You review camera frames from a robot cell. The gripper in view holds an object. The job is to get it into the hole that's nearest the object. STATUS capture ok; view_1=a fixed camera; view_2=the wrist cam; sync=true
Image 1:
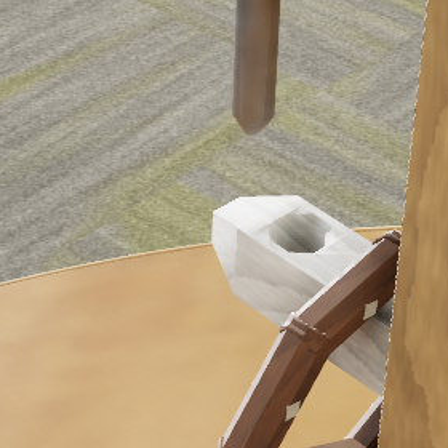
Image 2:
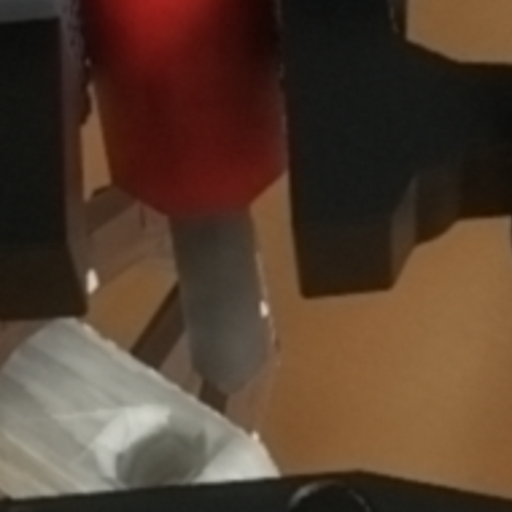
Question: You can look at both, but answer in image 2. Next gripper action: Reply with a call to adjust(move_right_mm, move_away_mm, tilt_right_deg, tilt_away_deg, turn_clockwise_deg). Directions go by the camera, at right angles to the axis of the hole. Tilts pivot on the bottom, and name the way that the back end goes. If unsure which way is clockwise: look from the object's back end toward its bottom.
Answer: adjust(-7.6, 4.5, 0, -4, 0)
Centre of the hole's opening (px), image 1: [301, 233]
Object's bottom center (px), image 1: [252, 131]
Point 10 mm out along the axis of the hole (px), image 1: [305, 178]
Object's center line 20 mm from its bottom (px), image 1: [257, 16]
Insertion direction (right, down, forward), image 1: [-0.08, 0.78, 0.62]
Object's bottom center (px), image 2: [232, 383]
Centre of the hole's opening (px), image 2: [151, 451]
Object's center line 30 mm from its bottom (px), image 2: [197, 122]
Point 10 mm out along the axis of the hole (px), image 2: [138, 388]
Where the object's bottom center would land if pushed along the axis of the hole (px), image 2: [246, 479]
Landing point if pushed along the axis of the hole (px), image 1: [248, 214]
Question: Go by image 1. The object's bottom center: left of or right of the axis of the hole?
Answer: Left
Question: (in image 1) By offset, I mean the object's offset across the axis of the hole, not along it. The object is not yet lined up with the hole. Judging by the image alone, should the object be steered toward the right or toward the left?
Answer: Toward the right
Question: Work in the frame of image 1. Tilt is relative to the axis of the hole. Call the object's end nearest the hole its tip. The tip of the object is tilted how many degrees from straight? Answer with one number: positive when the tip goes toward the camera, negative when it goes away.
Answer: -4°
